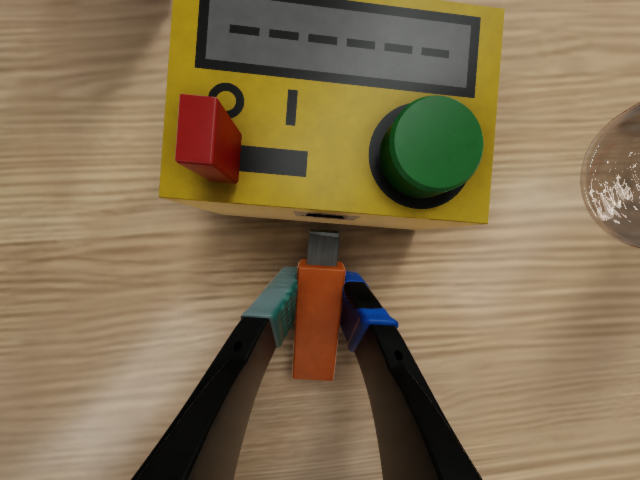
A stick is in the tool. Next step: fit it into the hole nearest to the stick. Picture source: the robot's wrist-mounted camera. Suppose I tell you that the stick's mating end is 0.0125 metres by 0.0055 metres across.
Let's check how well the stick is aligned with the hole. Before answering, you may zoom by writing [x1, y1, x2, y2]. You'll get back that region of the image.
[220, 200, 380, 360]
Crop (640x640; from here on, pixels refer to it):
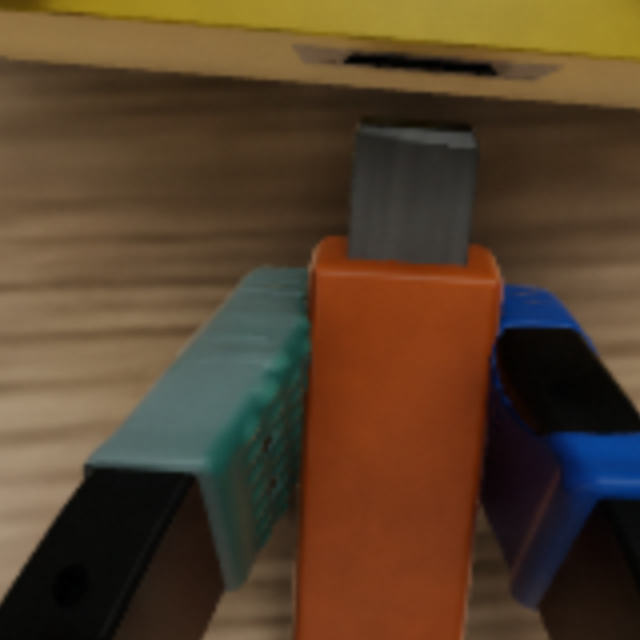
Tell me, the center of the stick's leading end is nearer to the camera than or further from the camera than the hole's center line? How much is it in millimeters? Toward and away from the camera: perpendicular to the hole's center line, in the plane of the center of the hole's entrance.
Unclear from this view: probably between 2 mm nearer and 12 mm further. I'd look again from closer, or from another side.
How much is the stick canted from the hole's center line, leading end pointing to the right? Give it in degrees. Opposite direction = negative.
0.3
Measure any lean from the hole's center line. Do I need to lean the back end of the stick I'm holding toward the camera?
Yes.
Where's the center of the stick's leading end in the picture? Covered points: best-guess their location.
(417, 123)
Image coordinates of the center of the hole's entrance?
(423, 64)
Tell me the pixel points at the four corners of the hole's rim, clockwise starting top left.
(345, 53), (506, 66), (493, 74), (347, 63)
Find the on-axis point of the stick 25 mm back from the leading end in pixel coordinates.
(399, 347)
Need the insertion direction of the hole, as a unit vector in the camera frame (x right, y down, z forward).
[0.07, -1.00, 0.00]
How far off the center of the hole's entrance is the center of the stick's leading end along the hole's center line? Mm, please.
5 mm
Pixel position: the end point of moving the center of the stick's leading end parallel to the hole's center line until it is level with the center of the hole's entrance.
(421, 69)
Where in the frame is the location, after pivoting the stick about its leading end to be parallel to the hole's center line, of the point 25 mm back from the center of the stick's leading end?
(398, 369)
